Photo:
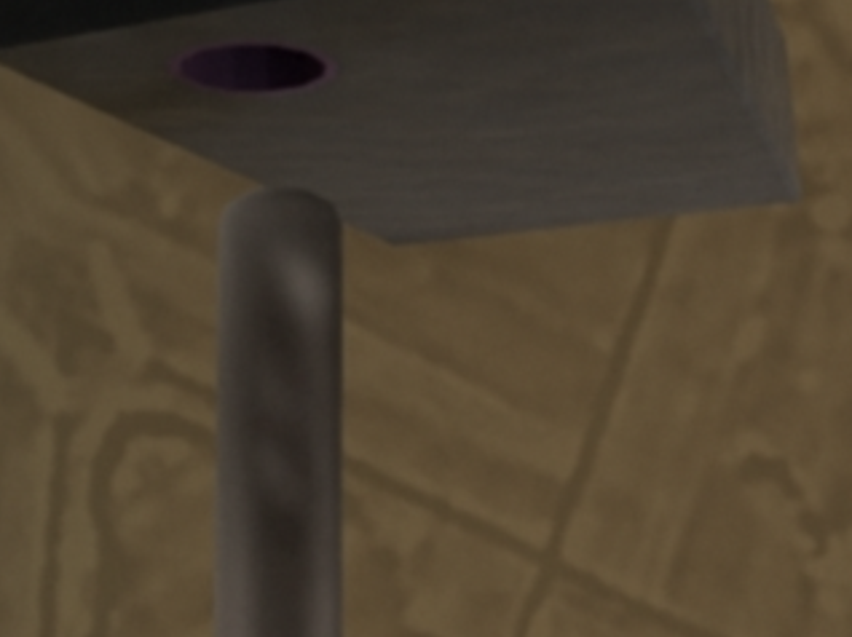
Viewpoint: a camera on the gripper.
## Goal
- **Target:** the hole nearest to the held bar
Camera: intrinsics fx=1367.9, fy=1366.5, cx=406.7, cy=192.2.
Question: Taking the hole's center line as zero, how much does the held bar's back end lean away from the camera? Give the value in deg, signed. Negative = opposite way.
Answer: 7

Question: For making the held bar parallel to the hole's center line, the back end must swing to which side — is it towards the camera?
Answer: Yes

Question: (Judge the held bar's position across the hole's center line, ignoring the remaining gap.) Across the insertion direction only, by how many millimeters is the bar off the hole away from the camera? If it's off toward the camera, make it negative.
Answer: +3 mm

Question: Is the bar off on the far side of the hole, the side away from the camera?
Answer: Yes

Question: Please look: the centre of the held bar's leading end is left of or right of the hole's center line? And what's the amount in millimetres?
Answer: 2 mm right

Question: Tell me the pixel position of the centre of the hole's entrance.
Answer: (253, 69)

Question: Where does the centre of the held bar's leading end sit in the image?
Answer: (279, 186)

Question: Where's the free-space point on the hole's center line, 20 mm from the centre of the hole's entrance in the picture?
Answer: (254, 271)

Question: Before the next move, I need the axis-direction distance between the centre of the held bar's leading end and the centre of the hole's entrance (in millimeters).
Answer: 11

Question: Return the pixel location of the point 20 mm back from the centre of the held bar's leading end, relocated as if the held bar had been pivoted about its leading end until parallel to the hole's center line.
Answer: (281, 392)

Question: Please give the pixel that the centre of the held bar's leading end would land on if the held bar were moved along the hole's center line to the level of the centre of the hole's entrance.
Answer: (278, 77)

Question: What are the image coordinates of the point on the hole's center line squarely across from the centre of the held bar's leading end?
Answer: (254, 180)
